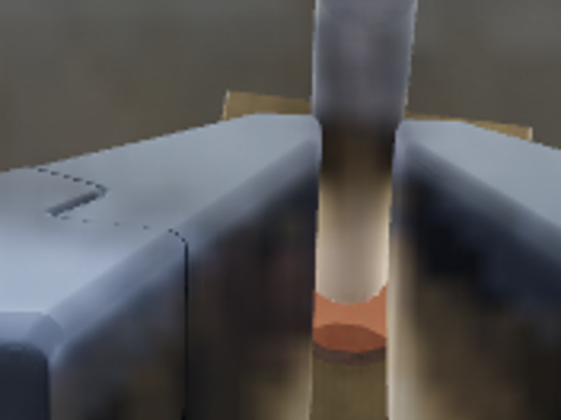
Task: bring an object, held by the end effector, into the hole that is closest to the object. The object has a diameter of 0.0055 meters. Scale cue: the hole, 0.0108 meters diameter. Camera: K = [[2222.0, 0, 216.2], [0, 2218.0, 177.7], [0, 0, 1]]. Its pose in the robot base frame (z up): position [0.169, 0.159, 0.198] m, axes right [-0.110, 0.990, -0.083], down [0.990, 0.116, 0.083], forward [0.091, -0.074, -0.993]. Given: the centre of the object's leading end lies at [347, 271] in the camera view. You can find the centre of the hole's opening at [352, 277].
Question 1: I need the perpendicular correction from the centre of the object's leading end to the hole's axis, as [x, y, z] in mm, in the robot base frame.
[-0.5, 0.4, -0.3]
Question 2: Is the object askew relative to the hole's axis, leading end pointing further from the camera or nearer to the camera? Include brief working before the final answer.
Leading end at [347, 271]
30 mm back along its center line: [365, 8]
If it were straight, that would be at [369, 36]
The difference has a component of 28.4 px further from the camera
At about 15.47 px/mm, that's 28.4 / 15.47 = 1.8 mm
Its tail end leans asin(1.8 / 30) = 3° that way, so its leading end points nearer to the camera
Answer: nearer
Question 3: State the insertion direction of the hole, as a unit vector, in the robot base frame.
[0.54, 0.00, -0.84]
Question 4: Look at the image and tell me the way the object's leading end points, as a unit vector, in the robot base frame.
[0.59, 0.01, -0.81]
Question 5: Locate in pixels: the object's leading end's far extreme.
[351, 235]
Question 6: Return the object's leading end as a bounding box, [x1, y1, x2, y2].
[306, 236, 388, 308]
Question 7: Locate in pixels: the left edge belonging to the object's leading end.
[305, 267]
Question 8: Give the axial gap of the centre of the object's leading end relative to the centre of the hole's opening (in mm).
2.1 mm
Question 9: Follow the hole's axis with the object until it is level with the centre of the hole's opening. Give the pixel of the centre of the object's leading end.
[346, 285]
